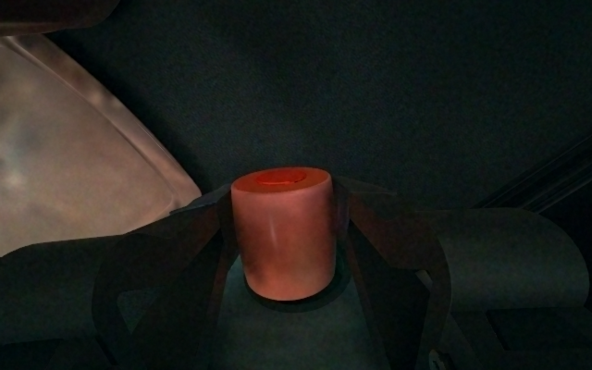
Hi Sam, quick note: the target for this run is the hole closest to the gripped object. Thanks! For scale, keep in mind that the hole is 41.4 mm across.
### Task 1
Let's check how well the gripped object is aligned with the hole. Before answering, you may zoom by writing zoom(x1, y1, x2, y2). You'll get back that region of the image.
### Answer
zoom(170, 50, 490, 370)
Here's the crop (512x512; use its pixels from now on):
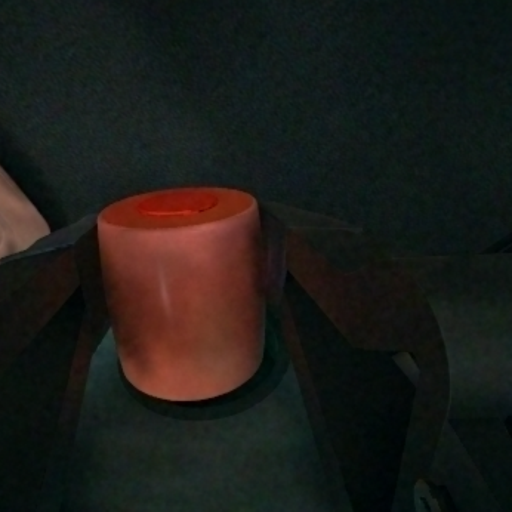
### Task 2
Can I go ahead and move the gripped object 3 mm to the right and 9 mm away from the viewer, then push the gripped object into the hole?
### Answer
Not yet. Swing the gripped object's tail end 10.3 deg toward the viewer, pivoting on its leading end. Then make that move, and guide it straight in.
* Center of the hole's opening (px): x=203, y=345
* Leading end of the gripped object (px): x=193, y=353
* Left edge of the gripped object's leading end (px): x=122, y=361
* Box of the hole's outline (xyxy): [130, 299, 277, 407]
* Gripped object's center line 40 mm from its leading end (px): x=177, y=203
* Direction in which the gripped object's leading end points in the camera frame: [0.08, 0.96, 0.28]
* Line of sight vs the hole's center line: 46.6 deg
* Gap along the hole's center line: 6 mm
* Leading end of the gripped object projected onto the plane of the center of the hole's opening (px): x=195, y=370
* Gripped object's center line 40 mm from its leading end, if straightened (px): x=174, y=215
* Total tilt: 10.4 deg
